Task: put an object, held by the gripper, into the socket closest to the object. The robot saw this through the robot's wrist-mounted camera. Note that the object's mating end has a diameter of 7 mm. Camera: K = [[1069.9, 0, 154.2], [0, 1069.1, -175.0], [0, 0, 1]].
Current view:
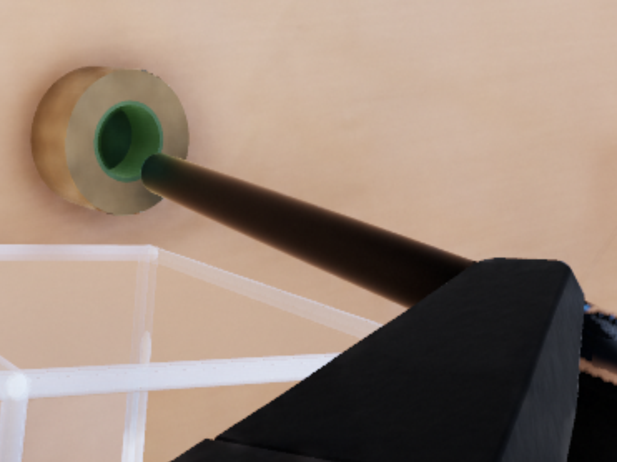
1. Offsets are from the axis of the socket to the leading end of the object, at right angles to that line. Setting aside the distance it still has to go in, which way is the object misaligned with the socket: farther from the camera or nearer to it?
Farther
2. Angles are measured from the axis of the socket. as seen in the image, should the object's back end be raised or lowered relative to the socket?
it should be raised.
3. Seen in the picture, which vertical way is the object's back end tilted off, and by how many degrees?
Down, 5°
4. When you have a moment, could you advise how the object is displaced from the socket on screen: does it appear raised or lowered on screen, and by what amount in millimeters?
Lowered, 4.1 mm
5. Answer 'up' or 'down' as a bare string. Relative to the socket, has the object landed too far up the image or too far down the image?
down
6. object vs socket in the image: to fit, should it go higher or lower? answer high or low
high
